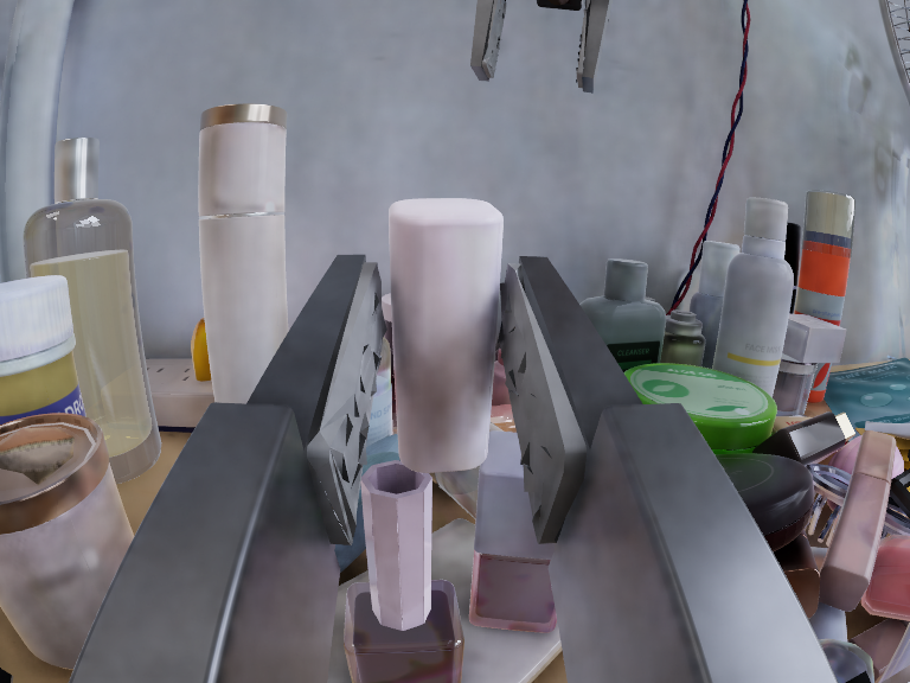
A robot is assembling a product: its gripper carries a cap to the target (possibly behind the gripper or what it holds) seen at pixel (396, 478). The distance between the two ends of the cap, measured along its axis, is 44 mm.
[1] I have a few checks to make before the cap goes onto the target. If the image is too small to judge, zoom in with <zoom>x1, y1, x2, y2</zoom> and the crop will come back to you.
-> <zoom>280, 130, 720, 570</zoom>
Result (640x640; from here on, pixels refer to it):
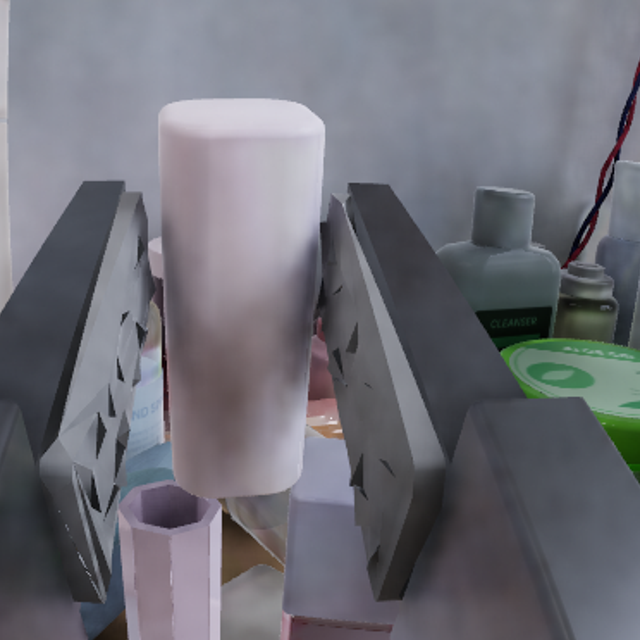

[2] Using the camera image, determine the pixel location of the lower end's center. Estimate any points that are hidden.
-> (235, 455)

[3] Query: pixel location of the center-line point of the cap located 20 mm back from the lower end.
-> (236, 318)

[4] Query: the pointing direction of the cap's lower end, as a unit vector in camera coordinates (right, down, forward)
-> [-0.02, 0.89, 0.45]

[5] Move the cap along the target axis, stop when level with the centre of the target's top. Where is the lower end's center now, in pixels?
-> (233, 514)

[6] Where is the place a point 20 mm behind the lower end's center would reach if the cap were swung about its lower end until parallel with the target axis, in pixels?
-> (238, 305)

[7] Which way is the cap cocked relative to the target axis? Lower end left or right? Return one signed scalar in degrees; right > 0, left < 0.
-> 1.3

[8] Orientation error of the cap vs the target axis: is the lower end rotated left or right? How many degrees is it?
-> 1.3° right

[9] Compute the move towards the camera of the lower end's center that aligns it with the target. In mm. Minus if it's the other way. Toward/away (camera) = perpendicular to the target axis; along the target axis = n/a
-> -2

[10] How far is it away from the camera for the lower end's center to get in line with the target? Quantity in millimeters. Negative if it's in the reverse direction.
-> 2

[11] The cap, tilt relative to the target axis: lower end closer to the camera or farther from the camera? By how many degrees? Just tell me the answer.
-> 11.3° farther

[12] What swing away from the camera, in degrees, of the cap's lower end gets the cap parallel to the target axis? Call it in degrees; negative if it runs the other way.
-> -11.3
